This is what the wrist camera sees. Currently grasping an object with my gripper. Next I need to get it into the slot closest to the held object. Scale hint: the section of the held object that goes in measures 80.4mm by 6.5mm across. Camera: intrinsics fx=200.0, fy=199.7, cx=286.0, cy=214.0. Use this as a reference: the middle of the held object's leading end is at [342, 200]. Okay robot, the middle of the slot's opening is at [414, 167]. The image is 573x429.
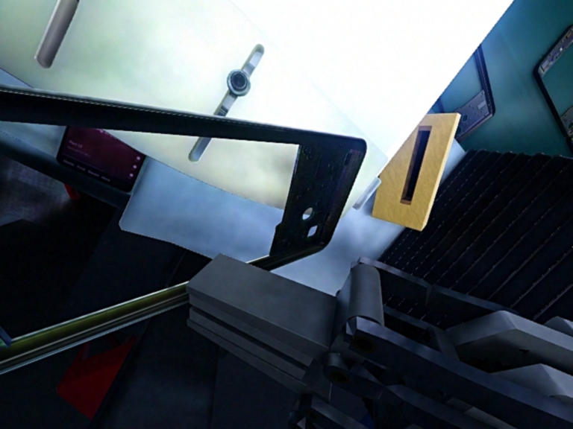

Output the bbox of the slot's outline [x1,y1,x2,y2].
[401, 130, 430, 201]
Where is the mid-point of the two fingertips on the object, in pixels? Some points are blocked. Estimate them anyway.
[209, 290]
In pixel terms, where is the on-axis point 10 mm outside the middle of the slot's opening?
[412, 168]
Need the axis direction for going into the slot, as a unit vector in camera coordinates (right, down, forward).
[0.70, -0.25, 0.67]
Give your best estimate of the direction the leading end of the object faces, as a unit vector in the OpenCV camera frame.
[0.78, -0.15, 0.60]
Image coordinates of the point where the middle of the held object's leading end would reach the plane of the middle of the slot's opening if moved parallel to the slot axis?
[413, 171]
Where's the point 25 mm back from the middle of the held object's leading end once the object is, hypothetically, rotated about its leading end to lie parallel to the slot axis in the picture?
[321, 209]
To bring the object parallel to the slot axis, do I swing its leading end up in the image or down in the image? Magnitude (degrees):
4 degrees up
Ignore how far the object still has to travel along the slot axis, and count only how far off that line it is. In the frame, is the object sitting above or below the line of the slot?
Below
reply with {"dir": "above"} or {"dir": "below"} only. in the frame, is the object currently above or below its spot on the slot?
{"dir": "below"}
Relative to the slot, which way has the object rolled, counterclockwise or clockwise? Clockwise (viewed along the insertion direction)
Clockwise
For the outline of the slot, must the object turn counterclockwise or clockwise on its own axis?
Counterclockwise
